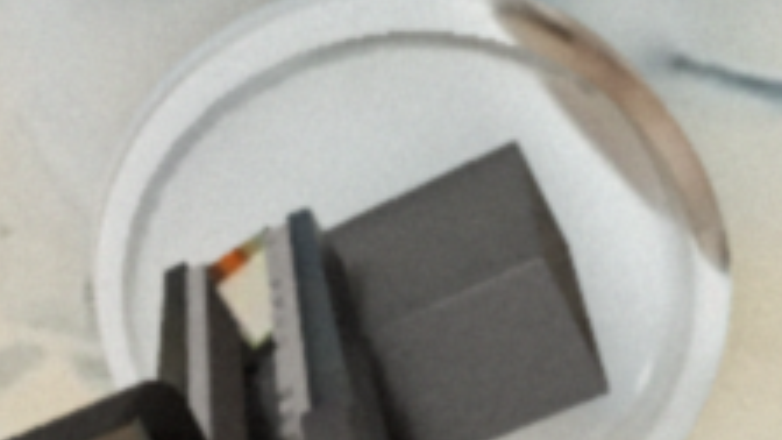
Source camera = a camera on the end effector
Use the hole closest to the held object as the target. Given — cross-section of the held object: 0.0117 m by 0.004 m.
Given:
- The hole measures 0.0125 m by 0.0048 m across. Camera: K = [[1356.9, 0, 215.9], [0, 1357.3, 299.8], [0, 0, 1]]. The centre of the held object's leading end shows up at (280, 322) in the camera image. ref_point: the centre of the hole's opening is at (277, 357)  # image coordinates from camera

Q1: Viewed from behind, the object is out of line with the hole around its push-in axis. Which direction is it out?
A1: Counterclockwise
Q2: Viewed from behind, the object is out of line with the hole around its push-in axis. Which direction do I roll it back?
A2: Clockwise
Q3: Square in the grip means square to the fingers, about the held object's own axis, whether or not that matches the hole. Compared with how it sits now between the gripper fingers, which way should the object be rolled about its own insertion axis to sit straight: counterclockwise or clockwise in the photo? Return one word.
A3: clockwise
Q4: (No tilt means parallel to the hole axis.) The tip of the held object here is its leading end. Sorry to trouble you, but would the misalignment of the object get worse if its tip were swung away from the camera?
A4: Yes
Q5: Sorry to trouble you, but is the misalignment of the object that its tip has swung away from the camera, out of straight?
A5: Yes
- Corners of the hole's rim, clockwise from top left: (244, 367), (315, 335), (313, 347), (240, 380)
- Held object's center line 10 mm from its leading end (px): (252, 273)
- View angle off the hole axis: 72°
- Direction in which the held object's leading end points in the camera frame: [0.44, 0.73, 0.52]
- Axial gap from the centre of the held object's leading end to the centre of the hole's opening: 4.0 mm
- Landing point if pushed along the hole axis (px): (293, 343)
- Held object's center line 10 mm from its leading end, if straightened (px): (249, 267)
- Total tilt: 17°
